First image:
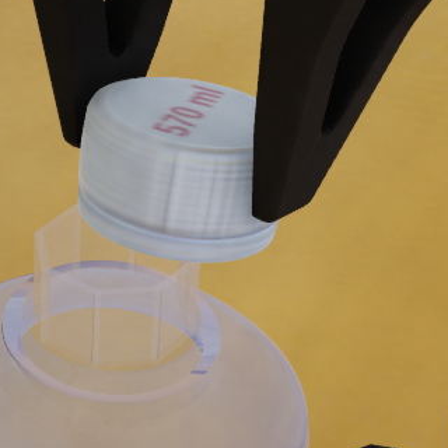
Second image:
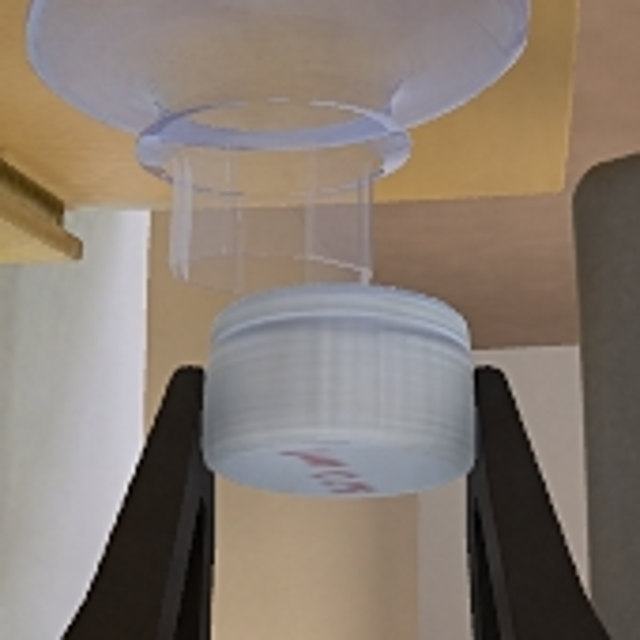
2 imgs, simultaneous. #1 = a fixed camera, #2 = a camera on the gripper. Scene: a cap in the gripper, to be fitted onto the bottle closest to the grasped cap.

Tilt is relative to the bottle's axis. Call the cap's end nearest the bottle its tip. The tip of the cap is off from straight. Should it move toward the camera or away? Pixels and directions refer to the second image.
toward
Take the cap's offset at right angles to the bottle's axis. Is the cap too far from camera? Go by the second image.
No
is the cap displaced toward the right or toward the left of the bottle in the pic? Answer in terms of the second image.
toward the right
